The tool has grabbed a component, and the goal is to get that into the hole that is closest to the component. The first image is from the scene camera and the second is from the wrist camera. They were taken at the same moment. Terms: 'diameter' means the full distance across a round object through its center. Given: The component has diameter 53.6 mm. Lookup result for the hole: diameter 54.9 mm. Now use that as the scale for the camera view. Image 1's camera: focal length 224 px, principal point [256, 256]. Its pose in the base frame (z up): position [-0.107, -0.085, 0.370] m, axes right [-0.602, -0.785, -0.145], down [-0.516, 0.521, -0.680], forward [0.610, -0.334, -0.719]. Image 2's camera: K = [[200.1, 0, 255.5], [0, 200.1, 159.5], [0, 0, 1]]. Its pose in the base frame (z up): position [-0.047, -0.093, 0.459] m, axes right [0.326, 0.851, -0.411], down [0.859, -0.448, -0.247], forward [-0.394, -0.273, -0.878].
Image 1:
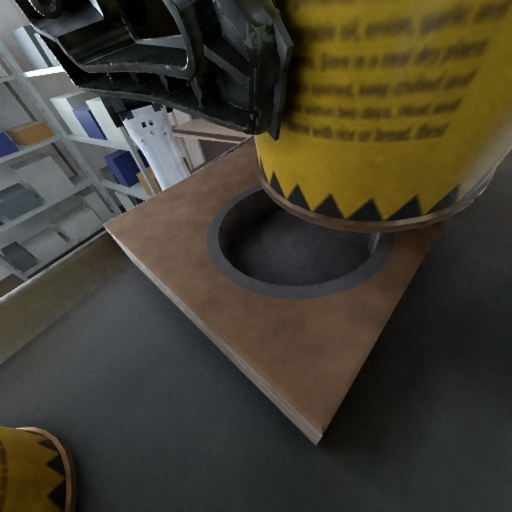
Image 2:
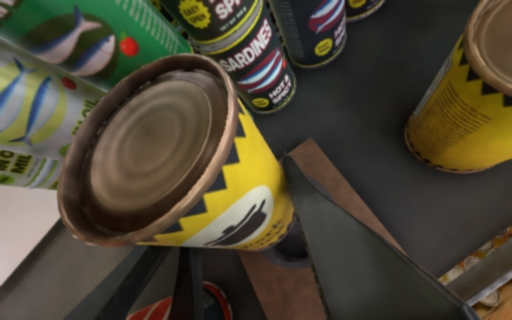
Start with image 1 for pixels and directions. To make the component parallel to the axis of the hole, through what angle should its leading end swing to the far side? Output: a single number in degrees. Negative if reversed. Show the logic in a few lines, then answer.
If it were straight, the component would be seen about 66° from end-on
It's seen about 57° from end-on
Its rear end leans 66 - 57 = 9° to the near side, so its leading end points to the far side
=> -9
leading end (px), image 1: [358, 154]
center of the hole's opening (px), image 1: [293, 222]
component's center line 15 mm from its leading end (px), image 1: [373, 87]
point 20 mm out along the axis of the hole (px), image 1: [291, 168]
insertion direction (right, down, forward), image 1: [0.15, 0.68, 0.72]
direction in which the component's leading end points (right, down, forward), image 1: [0.17, 0.54, 0.82]
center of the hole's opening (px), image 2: [289, 217]
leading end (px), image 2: [254, 203]
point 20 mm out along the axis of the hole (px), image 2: [280, 218]
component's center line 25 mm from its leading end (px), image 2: [238, 193]
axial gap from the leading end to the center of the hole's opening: 23.2 mm
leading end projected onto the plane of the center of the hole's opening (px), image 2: [267, 205]
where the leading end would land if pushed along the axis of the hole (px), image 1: [346, 223]
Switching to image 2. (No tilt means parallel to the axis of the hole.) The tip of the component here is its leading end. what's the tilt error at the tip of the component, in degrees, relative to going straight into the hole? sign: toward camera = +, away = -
-4°
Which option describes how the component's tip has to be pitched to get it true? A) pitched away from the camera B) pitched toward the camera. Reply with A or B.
B
